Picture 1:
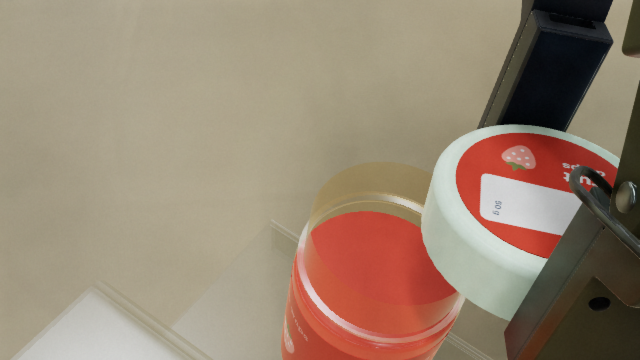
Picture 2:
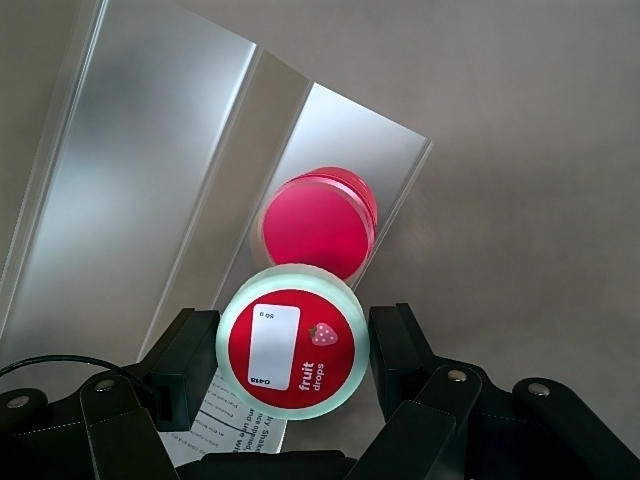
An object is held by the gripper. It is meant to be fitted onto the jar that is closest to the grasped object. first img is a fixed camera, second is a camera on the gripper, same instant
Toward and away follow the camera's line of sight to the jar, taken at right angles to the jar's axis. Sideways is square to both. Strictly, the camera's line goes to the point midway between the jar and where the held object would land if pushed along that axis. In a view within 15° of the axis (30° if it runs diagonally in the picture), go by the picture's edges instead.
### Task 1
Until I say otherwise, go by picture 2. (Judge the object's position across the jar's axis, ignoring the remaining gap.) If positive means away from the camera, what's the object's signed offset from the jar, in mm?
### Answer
+31.0 mm

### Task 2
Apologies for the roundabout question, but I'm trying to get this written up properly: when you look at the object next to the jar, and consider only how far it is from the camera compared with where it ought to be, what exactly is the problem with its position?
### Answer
It's too far from the camera

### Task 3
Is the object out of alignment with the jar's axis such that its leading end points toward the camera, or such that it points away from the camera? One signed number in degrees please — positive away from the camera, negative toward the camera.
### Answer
7.0

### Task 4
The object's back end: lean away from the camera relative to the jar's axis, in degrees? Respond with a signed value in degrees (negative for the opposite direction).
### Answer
-7.0

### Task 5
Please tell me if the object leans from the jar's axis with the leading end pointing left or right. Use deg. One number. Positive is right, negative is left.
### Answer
-4.6
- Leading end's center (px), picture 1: (527, 240)
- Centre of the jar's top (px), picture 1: (396, 226)
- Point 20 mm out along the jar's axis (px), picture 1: (413, 180)
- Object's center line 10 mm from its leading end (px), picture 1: (539, 213)
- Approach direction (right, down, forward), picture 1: [-0.12, 0.64, 0.76]
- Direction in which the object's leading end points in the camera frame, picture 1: [-0.07, 0.74, 0.67]
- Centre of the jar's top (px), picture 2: (307, 245)
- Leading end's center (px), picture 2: (295, 331)
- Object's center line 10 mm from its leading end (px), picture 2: (293, 342)
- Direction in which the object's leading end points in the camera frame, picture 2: [0.00, -0.16, 0.99]
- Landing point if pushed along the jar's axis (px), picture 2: (299, 321)
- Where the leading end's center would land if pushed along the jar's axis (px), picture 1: (514, 260)

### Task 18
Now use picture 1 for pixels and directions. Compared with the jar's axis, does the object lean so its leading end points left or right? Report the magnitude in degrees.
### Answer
6.6° right

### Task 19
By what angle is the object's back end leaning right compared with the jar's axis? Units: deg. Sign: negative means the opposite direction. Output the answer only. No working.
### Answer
-6.6
